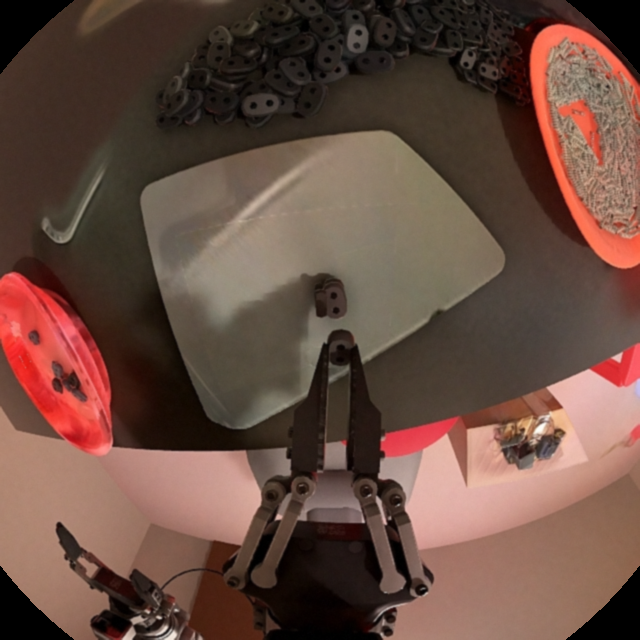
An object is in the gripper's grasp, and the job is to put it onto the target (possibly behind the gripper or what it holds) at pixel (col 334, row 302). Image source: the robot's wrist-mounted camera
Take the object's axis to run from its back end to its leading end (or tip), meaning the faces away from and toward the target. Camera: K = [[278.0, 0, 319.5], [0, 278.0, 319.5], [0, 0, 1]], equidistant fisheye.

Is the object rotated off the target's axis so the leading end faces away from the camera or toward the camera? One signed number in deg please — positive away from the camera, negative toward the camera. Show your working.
If it were straight, the object would be seen about 28° from end-on
It's seen about 47° from end-on
Its back end leans 47 - 28 = 19° away from the camera, so its leading end points toward the camera
=> -19
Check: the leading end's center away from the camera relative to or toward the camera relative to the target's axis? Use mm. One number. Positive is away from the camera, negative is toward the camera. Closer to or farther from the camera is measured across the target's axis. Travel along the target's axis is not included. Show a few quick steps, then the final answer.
Leading end at (340, 342), target at (334, 302)
Gap along the axis ≈ 25.2 mm
Pushed straight on, it lands at (340, 322)
Its miss has a component of 19.7 px away from the camera
Scale that way ≈ 1.62 px/mm
Offset = 19.7 / 1.62 = 12.2 mm
=> 12.2
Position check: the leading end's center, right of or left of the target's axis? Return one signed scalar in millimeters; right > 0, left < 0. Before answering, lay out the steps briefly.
Leading end at (340, 342), target at (334, 302)
Gap along the axis ≈ 25.2 mm
Pushed straight on, it lands at (340, 322)
Its miss has a component of 5.7 px right
Scale that way ≈ 1.74 px/mm
Offset = 5.7 / 1.74 = 3.3 mm
=> 3.3
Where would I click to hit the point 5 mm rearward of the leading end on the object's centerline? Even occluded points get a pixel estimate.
(340, 350)
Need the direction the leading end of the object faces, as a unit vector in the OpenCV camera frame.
[0.07, -0.67, 0.74]
